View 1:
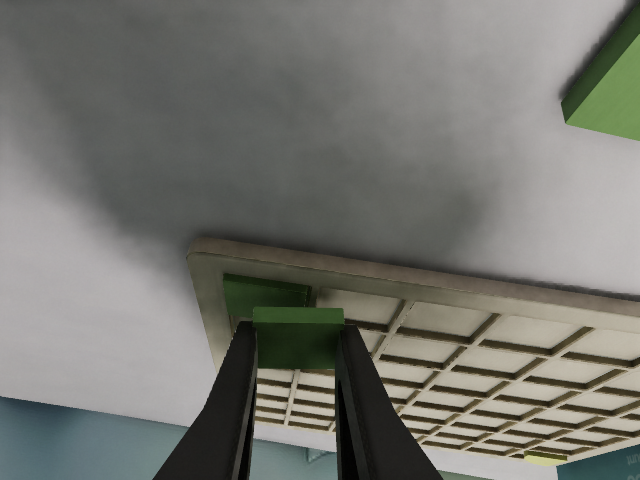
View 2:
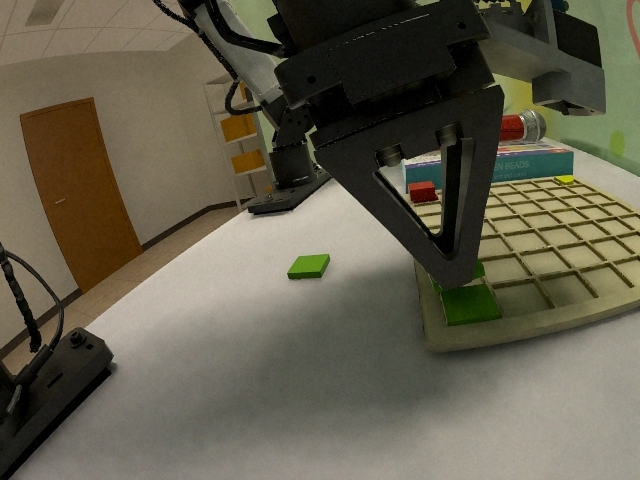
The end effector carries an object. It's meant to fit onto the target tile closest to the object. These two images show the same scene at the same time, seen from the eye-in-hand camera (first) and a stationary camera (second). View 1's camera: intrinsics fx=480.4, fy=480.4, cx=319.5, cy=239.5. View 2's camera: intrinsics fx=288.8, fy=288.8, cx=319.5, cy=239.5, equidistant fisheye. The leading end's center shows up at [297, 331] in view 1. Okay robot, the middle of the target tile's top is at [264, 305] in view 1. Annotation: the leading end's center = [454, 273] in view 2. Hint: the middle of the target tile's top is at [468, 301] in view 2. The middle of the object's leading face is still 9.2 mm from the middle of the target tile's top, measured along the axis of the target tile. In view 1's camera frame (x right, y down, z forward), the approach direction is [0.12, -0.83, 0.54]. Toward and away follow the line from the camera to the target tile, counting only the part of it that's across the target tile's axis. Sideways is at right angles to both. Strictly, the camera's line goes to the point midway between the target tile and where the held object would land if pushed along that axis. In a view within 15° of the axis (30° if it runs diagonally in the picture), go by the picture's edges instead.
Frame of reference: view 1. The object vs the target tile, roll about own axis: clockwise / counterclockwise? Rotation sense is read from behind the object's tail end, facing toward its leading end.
Counterclockwise
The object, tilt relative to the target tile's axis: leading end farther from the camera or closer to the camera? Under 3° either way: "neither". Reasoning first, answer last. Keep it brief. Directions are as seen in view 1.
Leading end at [297, 331]
10 mm back along its center line: [297, 362]
If it were straight, that would be at [292, 364]
The difference has a component of 2.4 px closer to the camera
At about 1.15 px/mm, that's 2.4 / 1.15 = 2.1 mm
Its tail end leans asin(2.1 / 10) = 12° that way, so its leading end points farther from the camera
Answer: Farther
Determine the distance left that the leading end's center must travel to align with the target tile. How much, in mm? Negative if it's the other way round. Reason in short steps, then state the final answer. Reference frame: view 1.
Leading end at [297, 331], target tile at [264, 305]
Gap along the axis ≈ 9.2 mm
Pushed straight on, it lands at [302, 304]
Its miss has a component of 36.9 px right
Scale that way ≈ 3.22 px/mm
Offset = 36.9 / 3.22 = 11.5 mm
Answer: +11.5
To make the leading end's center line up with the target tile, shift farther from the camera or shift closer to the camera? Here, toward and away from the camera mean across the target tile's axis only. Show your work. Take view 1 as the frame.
View 1: leading end at [297, 331], target tile at [264, 305]
View 2: leading end at [454, 273], target tile at [468, 301]
Let g be the gap along the axis, d the offset away from view 1's camera, and s the offset to the right in view 1
s ≈ 11.5 mm
In view 1 it looks 6.0 mm out along the axis: 0.91 g + 0.41 d - 0.02 s = 6.0
In view 2 it looks -7.7 mm across the axis (right is positive): 0.98 d - 0.22 s = -7.7
Solving: g = 9.2 mm, d = -5.3 mm
Answer: Farther
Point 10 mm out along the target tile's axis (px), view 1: [258, 334]
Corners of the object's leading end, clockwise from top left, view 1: [253, 306], [343, 307], [336, 354], [256, 353]
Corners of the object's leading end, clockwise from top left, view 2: [427, 271], [470, 255], [485, 275], [435, 293]
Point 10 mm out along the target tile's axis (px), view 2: [469, 283]
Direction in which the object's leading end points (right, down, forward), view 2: [0.39, 0.89, 0.21]
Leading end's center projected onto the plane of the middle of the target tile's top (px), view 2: [454, 288]
